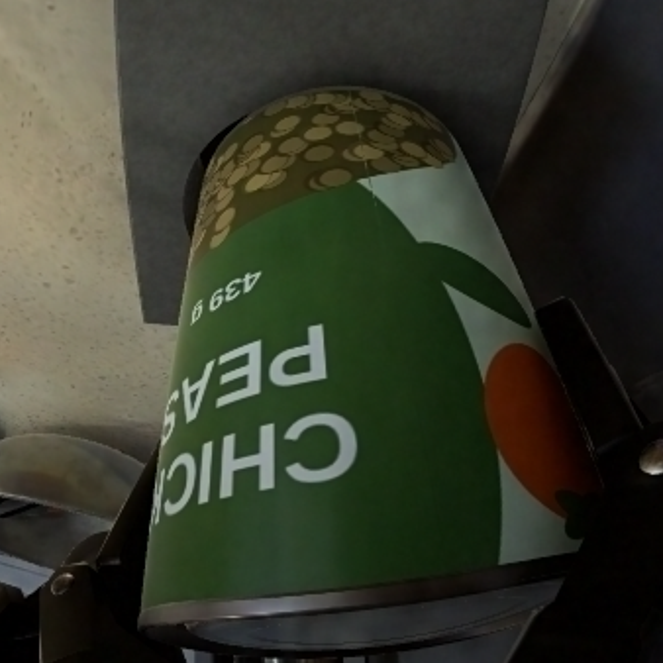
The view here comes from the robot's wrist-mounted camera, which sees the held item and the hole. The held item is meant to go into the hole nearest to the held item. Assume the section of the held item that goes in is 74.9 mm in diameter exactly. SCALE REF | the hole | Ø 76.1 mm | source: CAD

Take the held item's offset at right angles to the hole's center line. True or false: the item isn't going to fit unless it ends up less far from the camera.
False
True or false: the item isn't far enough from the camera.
True
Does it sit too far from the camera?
No.
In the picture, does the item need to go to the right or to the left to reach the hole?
It needs to go to the left.
